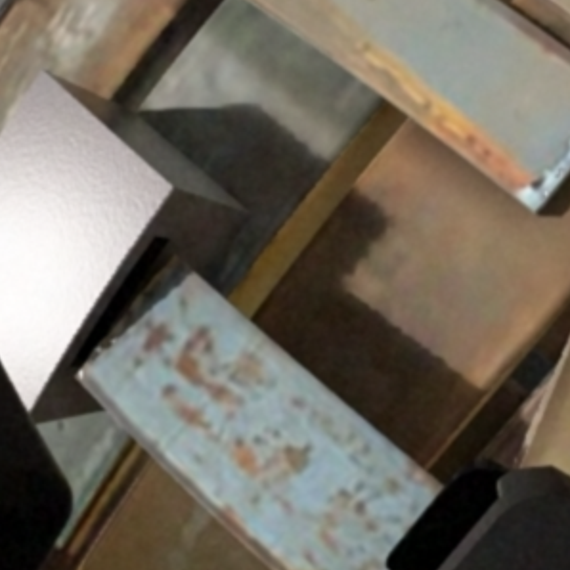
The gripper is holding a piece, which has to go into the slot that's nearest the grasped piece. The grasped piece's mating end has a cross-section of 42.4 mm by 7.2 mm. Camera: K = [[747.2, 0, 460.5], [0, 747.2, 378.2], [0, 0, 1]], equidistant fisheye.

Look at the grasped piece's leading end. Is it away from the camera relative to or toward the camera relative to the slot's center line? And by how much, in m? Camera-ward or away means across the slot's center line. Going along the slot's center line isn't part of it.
Away, 0.004 m
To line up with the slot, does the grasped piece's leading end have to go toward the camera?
Yes
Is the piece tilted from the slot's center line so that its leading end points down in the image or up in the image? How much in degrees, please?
Down, 0.3°
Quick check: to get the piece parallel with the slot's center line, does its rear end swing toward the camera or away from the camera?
Away
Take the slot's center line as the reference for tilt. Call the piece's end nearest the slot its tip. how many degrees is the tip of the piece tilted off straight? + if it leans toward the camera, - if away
-4.2°
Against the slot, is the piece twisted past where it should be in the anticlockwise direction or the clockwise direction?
clockwise
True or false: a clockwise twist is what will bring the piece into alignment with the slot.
False
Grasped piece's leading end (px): (126, 316)
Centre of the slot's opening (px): (117, 303)
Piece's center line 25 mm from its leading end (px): (186, 374)
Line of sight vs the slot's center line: 63.5°
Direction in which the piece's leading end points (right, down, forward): [-0.77, -0.63, 0.12]
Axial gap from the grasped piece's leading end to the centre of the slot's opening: 0.003 m
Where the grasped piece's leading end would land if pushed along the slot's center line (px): (120, 310)
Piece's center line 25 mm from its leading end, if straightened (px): (188, 376)
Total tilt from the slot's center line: 4.2°
